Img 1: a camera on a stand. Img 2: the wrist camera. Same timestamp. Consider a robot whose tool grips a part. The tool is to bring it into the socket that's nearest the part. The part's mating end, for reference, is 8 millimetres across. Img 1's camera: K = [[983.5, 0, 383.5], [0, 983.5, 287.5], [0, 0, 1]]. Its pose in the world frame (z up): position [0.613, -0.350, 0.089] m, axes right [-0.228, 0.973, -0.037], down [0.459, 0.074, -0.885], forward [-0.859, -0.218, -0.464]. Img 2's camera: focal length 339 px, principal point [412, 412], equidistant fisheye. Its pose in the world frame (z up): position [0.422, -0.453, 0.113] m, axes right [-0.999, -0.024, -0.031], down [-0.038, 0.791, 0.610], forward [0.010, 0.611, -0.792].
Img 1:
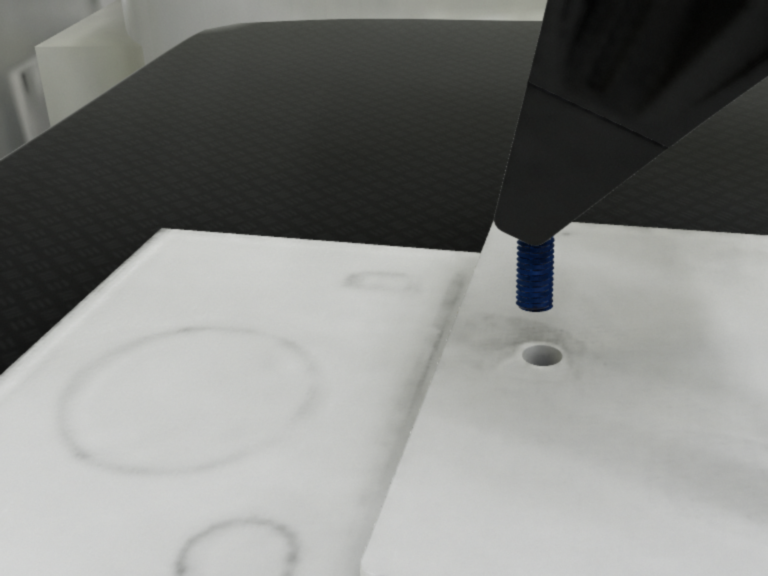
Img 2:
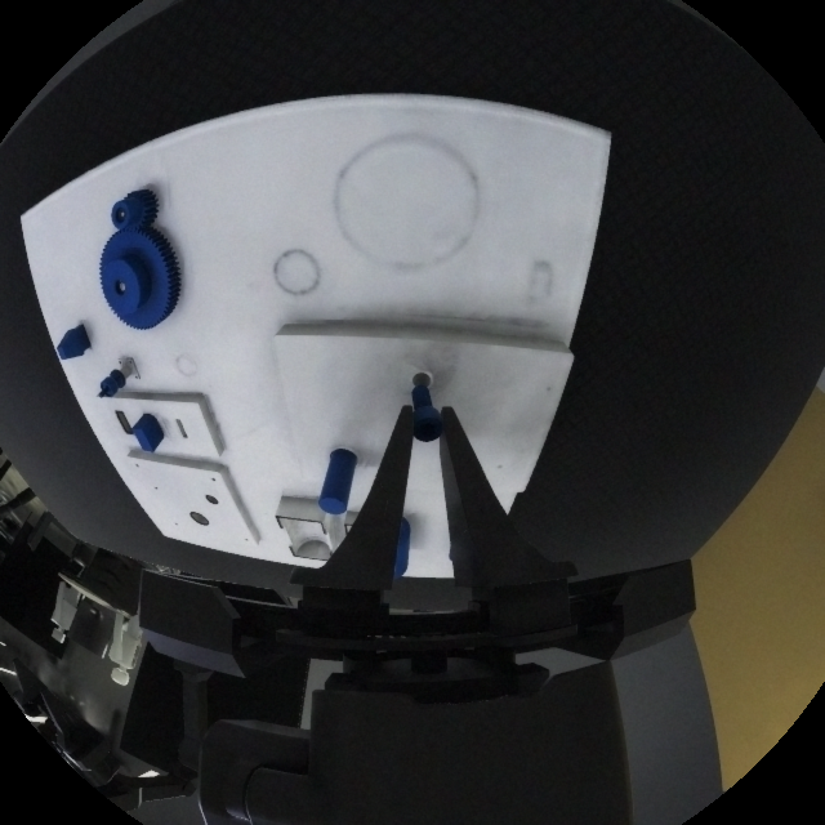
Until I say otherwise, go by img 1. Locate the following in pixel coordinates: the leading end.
[534, 305]
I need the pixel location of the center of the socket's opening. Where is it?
[542, 354]
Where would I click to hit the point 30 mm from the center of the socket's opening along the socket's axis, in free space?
[547, 234]
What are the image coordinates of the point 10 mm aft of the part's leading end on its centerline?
[535, 262]
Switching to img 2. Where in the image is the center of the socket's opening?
[421, 380]
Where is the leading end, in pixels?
[420, 391]
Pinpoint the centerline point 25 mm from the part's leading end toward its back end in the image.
[427, 425]
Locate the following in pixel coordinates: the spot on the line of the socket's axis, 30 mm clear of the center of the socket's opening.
[421, 418]
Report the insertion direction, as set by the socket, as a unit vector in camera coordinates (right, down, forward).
[0.03, -0.61, 0.79]
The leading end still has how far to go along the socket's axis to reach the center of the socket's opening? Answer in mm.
12.9 mm
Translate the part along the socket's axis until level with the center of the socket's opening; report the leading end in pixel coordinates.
[420, 377]
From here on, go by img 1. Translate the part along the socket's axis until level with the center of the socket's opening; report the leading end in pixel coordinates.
[532, 355]
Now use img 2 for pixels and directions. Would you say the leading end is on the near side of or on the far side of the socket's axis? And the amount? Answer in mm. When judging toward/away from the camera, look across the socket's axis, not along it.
near side, 2.1 mm
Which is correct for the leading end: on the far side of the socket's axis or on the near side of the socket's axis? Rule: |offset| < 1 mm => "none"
near side
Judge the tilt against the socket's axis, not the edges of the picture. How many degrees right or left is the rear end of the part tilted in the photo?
7° right.
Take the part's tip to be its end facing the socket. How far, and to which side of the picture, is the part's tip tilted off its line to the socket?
7° to the left
